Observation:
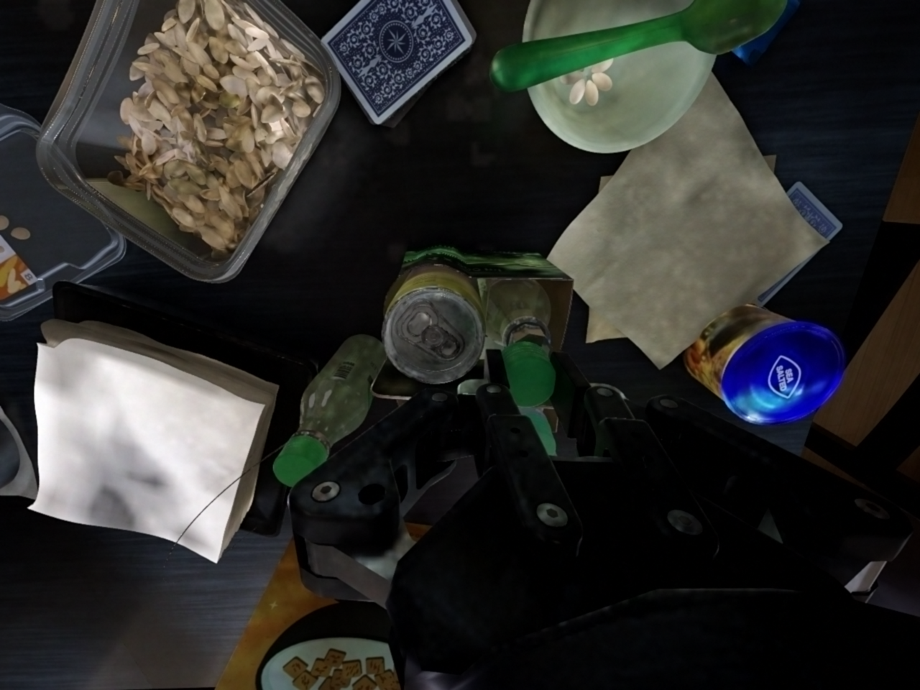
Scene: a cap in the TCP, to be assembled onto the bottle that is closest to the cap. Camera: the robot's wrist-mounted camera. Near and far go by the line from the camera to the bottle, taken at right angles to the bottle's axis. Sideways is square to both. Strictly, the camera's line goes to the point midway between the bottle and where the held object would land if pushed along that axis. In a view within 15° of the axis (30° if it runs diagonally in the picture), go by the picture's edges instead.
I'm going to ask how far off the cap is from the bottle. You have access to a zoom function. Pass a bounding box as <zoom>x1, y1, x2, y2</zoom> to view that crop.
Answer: <zoom>450, 320, 570, 440</zoom>
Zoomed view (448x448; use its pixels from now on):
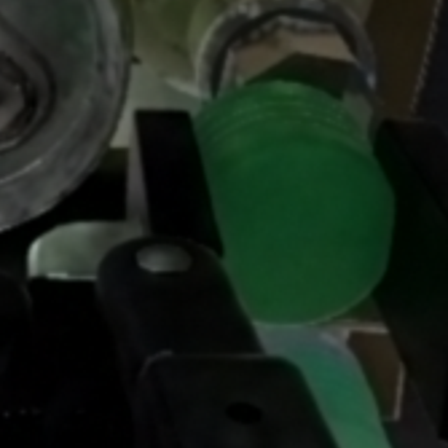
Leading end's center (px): [267, 170]
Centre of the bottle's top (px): [306, 122]
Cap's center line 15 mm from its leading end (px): [286, 225]
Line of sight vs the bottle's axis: 25°
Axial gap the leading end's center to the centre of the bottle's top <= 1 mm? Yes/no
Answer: No
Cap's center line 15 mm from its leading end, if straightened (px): [286, 224]
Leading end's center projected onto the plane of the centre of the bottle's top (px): [256, 139]
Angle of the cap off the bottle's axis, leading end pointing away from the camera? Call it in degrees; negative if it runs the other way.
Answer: 0
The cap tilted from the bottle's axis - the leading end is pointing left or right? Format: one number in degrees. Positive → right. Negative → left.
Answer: 0
